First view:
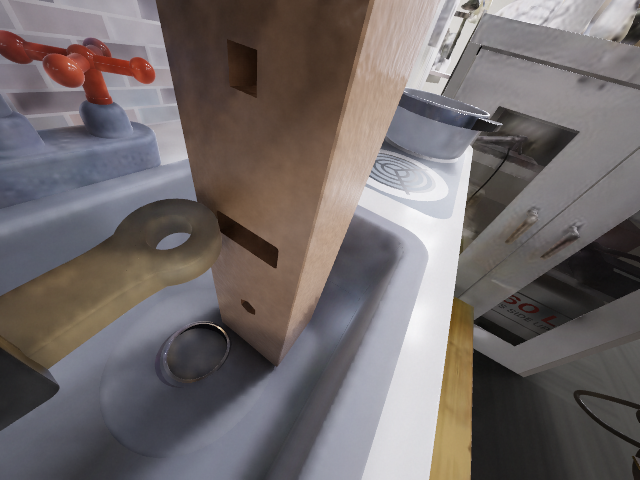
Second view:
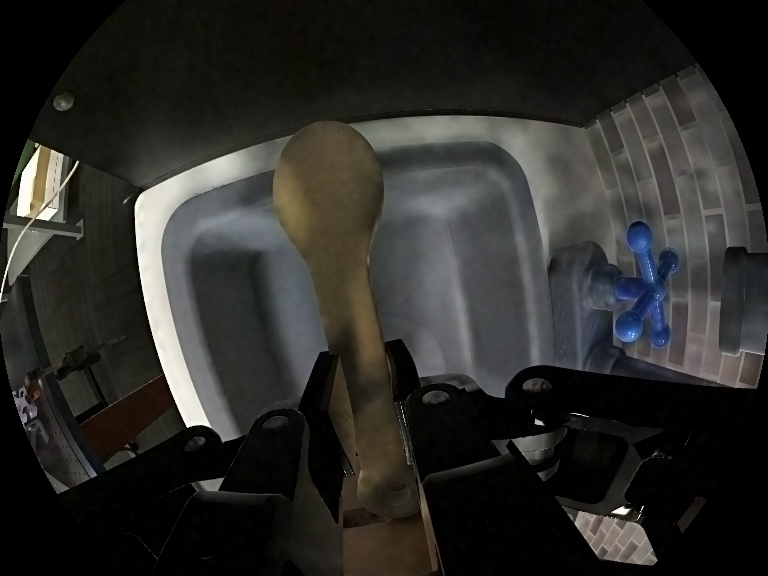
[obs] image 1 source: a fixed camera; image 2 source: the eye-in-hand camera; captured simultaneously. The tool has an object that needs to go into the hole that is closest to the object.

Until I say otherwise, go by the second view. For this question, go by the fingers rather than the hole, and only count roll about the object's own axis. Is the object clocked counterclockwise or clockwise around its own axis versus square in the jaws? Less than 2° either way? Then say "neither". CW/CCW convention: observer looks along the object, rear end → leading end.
Clockwise
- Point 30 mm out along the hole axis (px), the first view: (161, 297)
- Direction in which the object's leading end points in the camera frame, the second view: [0.21, 0.98, -0.07]
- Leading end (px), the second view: (401, 510)
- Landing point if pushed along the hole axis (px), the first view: (215, 213)
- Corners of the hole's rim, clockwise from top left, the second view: (334, 511), (397, 500), (401, 518), (333, 529)
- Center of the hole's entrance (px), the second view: (366, 515)

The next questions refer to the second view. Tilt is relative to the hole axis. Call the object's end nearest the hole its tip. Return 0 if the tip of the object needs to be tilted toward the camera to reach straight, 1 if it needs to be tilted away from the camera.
1

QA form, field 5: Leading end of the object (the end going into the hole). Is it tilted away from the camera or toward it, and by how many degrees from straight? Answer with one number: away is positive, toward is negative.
-8°
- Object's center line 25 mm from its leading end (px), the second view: (388, 466)
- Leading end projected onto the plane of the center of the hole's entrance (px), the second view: (402, 513)
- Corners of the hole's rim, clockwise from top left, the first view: (216, 208), (279, 249), (276, 269), (219, 231)
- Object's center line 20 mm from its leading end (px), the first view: (155, 250)
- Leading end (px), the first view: (210, 216)

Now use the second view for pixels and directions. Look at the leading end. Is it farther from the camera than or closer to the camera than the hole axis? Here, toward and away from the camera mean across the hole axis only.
Closer

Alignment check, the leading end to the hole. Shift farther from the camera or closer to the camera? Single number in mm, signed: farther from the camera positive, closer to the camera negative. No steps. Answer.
5.6
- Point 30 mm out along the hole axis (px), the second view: (345, 470)

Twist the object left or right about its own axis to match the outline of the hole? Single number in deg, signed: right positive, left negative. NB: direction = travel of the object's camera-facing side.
6
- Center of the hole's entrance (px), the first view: (246, 239)

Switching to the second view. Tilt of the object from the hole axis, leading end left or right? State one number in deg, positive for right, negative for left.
-3

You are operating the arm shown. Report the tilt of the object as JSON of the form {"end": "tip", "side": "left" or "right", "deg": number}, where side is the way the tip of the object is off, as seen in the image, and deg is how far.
{"end": "tip", "side": "left", "deg": 3}
